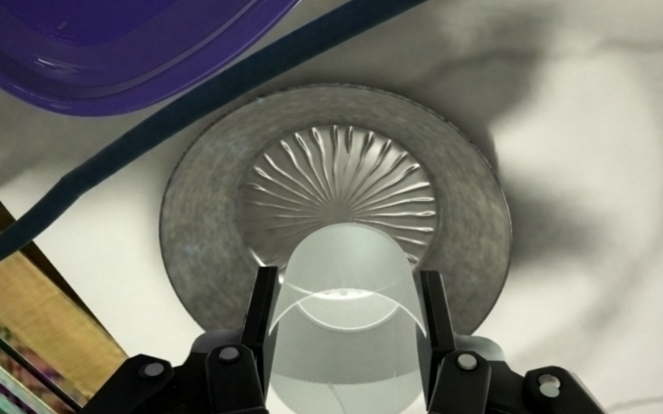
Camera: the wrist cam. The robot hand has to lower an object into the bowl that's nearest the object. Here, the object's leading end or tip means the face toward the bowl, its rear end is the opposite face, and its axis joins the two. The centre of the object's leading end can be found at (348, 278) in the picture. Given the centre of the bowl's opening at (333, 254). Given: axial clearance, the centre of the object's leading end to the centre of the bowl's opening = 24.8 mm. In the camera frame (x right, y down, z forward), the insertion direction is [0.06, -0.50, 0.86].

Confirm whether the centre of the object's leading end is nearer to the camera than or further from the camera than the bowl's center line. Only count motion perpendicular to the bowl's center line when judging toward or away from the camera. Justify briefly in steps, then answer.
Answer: Leading end at (348, 278), bowl at (333, 254)
Gap along the axis ≈ 24.8 mm
Pushed straight in, it lands at (351, 241)
Its miss has a component of 15.0 px nearer to the camera
Scale that way ≈ 2.24 px/mm
Offset = 15.0 / 2.24 = 6.7 mm
Answer: Nearer

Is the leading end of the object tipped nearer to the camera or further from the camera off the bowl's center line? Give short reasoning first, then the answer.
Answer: Leading end at (348, 278)
30 mm back along its center line: (347, 326)
If it were straight, that would be at (345, 335)
The difference has a component of 8.9 px nearer to the camera
At about 2.58 px/mm, that's 8.9 / 2.58 = 3.4 mm
Its rear end leans asin(3.4 / 30) = 7° that way, so its leading end points further from the camera
Answer: Further

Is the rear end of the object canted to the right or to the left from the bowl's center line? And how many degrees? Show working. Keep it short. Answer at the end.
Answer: Leading end at (348, 278)
30 mm back along its center line: (347, 326)
If it were straight, that would be at (345, 335)
The difference has a component of 1.8 px to the right
At about 3.3 px/mm, that's 1.8 / 3.3 = 0.5 mm
Its rear end leans asin(0.5 / 30) = 1° that way, so its leading end points to the left
Answer: Right, 1 degree
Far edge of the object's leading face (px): (344, 332)
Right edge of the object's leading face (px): (411, 283)
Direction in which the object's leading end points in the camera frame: [0.03, -0.40, 0.92]
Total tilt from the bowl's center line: 7 degrees
